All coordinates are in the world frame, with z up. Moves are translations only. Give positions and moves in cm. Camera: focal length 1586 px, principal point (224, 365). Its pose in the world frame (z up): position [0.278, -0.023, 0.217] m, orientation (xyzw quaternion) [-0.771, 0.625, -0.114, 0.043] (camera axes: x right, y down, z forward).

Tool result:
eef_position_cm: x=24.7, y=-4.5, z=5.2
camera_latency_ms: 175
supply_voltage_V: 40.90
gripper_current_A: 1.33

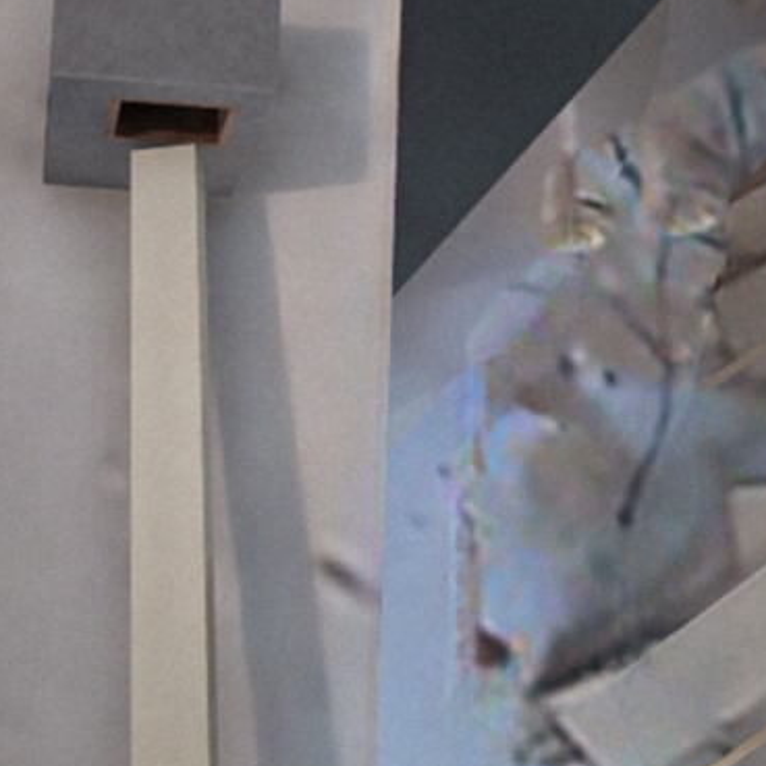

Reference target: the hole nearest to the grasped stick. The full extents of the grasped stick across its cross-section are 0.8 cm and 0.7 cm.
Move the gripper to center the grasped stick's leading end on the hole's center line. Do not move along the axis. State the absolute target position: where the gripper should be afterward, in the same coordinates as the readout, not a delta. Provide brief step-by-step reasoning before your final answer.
Now at x=24.7, y=-4.5, z=5.2
Move by x=0.0, y=0.0, z=0.5
x: 24.7 + 0.0 = 24.7
y: -4.5 + 0.0 = -4.5
z: 5.2 + 0.5 = 5.7
Answer: x=24.7, y=-4.5, z=5.7
